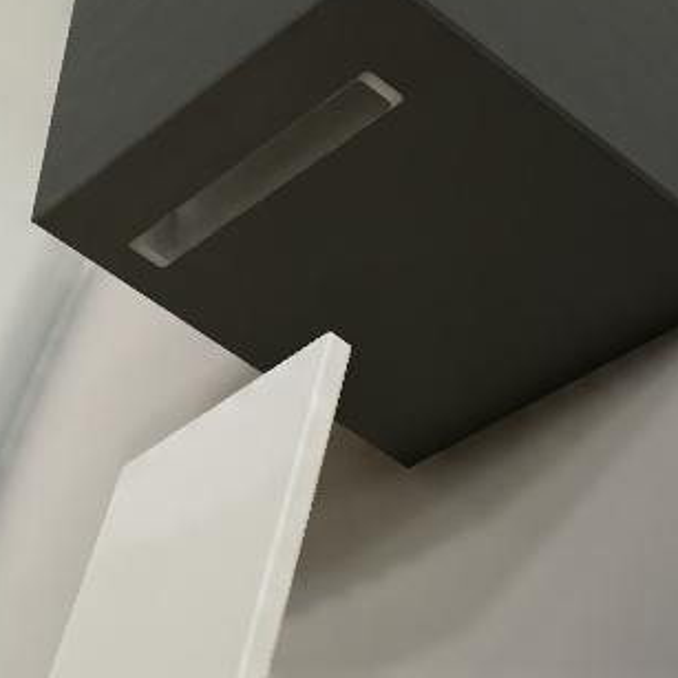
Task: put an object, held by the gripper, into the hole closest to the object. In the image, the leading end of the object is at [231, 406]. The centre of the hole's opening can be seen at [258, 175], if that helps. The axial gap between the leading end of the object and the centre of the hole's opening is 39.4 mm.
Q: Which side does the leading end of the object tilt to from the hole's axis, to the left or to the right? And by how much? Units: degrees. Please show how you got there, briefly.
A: Leading end at [231, 406]
30 mm back along its center line: [161, 632]
If it were straight, that would be at [212, 645]
The difference has a component of 51.9 px to the left
At about 10.13 px/mm, that's 51.9 / 10.13 = 5.1 mm
Its rear end leans asin(5.1 / 30) = 10° that way, so its leading end points to the right
=> Right, 10°
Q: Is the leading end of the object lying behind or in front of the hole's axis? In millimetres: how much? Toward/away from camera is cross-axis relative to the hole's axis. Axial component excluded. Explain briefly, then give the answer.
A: Leading end at [231, 406], hole at [258, 175]
Gap along the axis ≈ 39.4 mm
Pushed straight in, it lands at [250, 161]
Its miss has a component of 14.1 px toward the viewer
Scale that way ≈ 5.62 px/mm
Offset = 14.1 / 5.62 = 2.5 mm
=> In front, 2.5 mm
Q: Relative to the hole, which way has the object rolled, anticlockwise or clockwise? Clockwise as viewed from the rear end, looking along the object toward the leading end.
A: Anticlockwise
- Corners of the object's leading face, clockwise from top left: [125, 459], [330, 328], [352, 345], [145, 473]
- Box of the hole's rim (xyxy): [136, 78, 394, 262]
